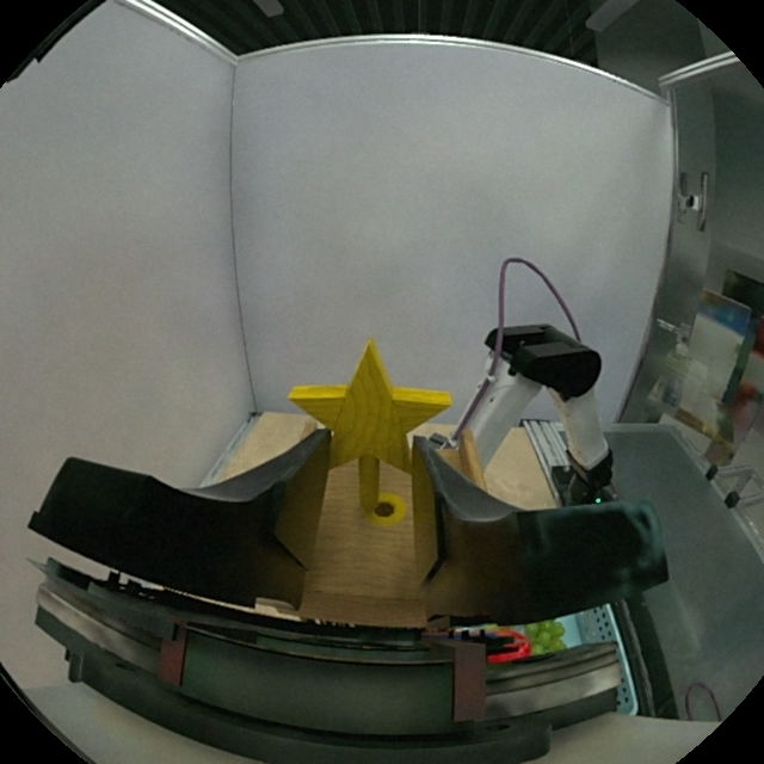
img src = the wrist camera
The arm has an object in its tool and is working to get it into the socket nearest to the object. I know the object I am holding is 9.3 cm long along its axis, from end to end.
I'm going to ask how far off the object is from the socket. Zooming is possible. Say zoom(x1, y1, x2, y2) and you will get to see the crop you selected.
zoom(300, 440, 420, 560)
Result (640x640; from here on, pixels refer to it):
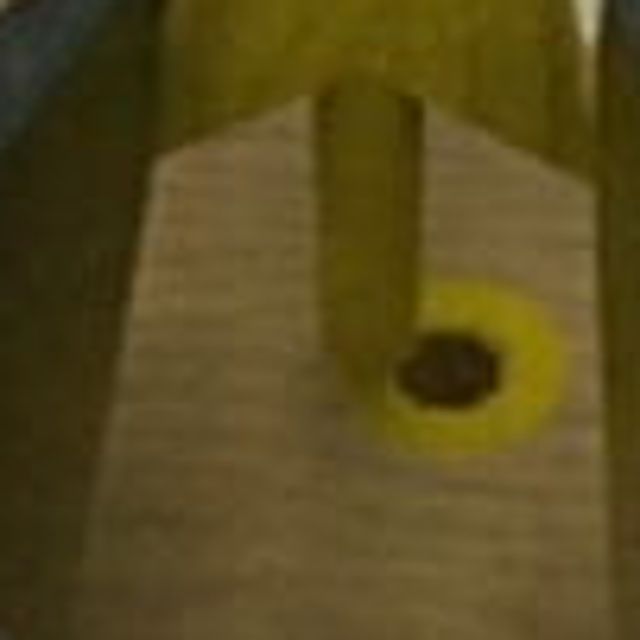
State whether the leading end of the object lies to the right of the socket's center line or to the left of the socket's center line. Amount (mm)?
left, 8 mm
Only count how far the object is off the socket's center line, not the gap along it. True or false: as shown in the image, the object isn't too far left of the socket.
False
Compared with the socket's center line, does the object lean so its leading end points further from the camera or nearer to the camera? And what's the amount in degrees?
nearer, 1°
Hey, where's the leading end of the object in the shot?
x=370, y=348
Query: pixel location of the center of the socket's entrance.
x=447, y=364
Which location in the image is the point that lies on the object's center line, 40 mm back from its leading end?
x=369, y=40
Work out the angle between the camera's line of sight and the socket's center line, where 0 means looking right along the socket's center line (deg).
40°
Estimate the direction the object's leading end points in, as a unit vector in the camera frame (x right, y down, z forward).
[-0.02, 0.89, 0.46]
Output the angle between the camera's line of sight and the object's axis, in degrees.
41°
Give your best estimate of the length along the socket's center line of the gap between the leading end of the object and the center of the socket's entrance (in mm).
3 mm
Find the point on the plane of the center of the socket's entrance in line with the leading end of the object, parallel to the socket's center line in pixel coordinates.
x=370, y=369
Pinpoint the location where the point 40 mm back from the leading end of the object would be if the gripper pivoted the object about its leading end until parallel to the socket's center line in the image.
x=367, y=43
